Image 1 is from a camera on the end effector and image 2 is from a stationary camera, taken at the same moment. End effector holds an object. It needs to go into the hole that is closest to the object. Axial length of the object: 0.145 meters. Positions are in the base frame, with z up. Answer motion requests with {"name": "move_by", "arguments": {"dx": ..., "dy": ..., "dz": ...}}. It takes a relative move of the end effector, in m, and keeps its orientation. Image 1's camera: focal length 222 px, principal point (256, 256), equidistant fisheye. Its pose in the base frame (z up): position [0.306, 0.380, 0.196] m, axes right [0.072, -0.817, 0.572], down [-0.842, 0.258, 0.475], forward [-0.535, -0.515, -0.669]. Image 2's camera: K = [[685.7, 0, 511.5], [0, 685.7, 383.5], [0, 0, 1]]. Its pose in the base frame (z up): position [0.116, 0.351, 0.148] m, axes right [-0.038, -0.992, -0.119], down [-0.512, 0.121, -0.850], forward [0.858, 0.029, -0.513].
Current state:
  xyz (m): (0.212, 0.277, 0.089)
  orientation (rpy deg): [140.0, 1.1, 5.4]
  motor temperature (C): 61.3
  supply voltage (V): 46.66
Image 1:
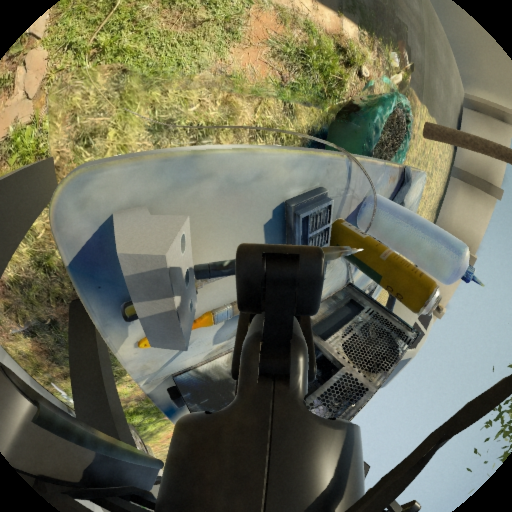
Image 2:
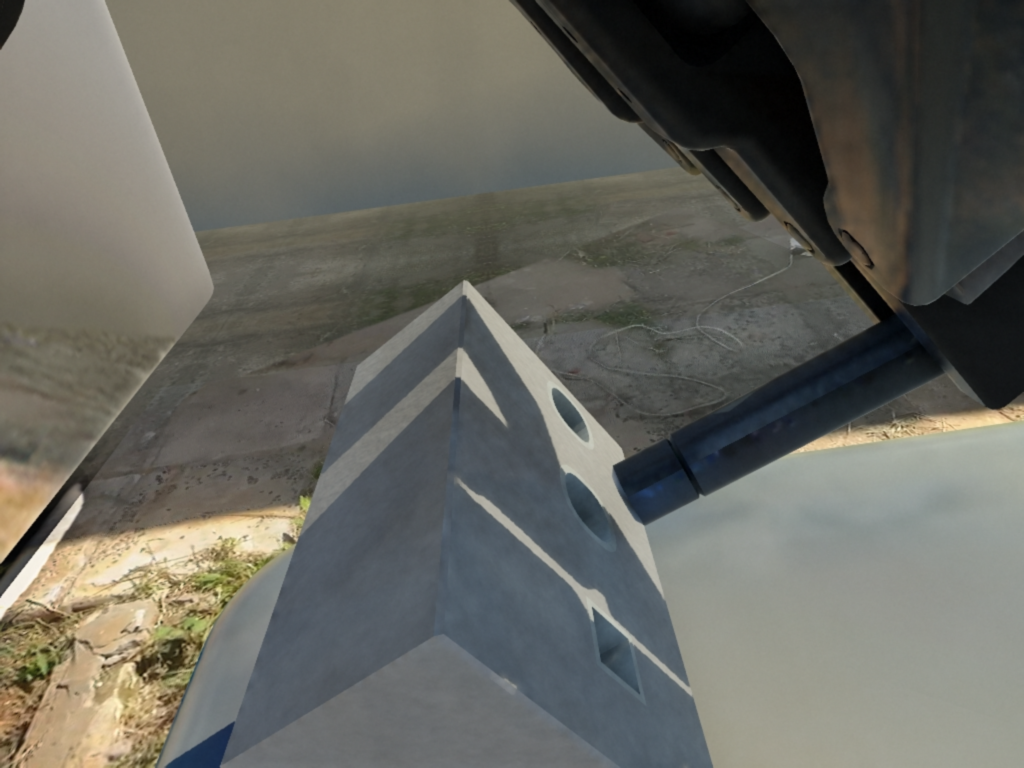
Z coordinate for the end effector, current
0.089 m
